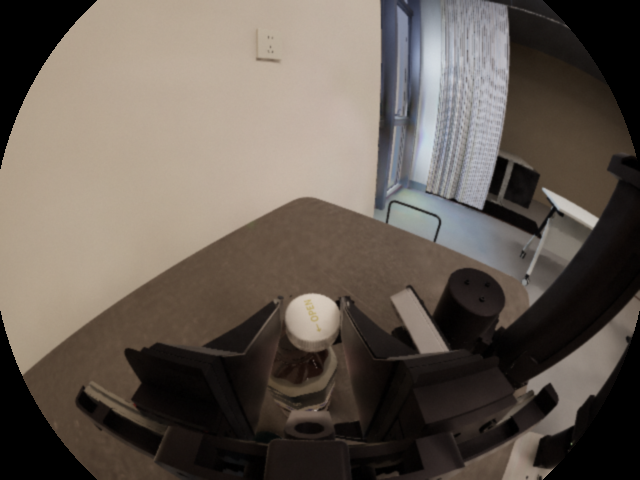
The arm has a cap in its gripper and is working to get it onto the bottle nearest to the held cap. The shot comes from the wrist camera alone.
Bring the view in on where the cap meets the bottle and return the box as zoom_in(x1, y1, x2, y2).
zoom_in(260, 250, 400, 390)
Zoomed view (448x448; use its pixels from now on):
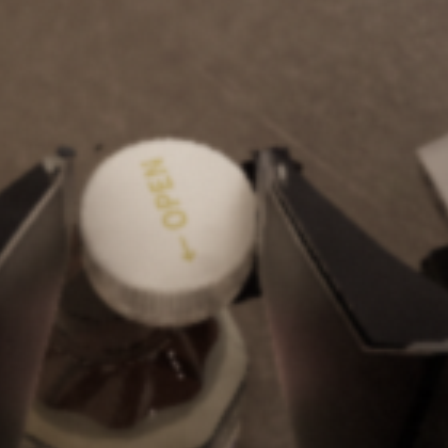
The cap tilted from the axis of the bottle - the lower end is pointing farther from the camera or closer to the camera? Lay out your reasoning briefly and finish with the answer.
If it were straight, the cap would be seen about 32° from end-on
It's seen about 26° from end-on
Its top leans 32 - 26 = 6° closer to the camera, so its lower end points farther from the camera
Final answer: Farther
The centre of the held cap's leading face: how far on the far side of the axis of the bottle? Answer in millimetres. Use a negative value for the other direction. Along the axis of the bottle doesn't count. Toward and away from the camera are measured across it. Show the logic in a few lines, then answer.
Lower end at [167, 250], bottle at [103, 266]
Gap along the axis ≈ 11.3 mm
Pushed straight on, it lands at [168, 281]
Its miss has a component of 20.4 px closer to the camera
Scale that way ≈ 4.38 px/mm
Offset = 20.4 / 4.38 = 4.7 mm
Final answer: -4.7
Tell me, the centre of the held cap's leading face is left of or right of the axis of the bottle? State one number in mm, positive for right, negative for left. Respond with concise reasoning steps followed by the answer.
Lower end at [167, 250], bottle at [103, 266]
Gap along the axis ≈ 11.3 mm
Pushed straight on, it lands at [168, 281]
Its miss has a component of 63.1 px right
Scale that way ≈ 5.21 px/mm
Offset = 63.1 / 5.21 = 12.1 mm
Final answer: 12.1
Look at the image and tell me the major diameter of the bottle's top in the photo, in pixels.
126 px
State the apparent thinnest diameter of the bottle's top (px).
105 px
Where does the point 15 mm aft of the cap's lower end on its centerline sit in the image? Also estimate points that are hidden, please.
[168, 210]
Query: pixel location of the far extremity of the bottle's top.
[100, 215]
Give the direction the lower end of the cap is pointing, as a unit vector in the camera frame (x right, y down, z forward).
[-0.03, 0.75, 0.66]
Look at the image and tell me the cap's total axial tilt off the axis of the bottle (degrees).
6°
